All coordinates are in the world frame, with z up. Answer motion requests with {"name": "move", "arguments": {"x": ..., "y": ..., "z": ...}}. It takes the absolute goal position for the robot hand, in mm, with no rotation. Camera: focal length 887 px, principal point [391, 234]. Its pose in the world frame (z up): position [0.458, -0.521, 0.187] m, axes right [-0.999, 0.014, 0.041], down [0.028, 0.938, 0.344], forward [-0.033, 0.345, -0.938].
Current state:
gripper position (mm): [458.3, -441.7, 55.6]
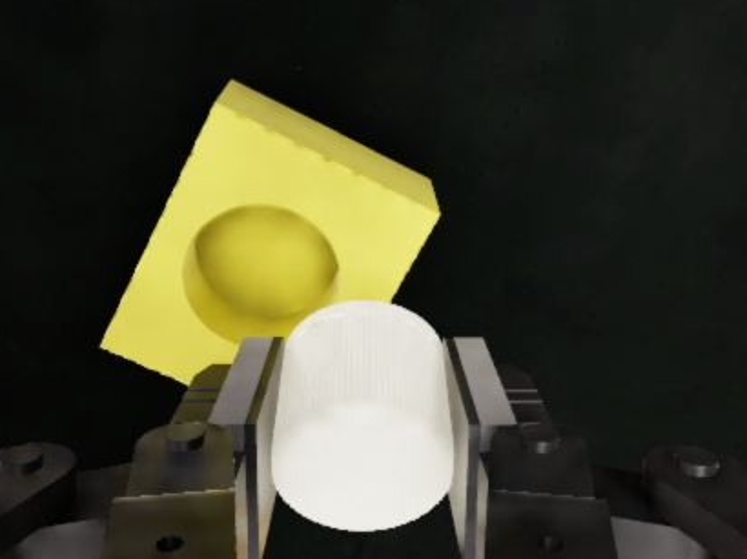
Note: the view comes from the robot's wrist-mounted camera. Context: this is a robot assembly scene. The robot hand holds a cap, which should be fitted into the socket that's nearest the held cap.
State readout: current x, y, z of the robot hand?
[458.3, -441.7, 55.6]

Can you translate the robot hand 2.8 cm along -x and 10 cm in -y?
{"name": "move", "arguments": {"x": 430.3, "y": -541.7, "z": 55.6}}

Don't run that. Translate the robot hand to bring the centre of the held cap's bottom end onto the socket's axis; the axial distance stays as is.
{"name": "move", "arguments": {"x": 478.1, "y": -449.5, "z": 55.6}}
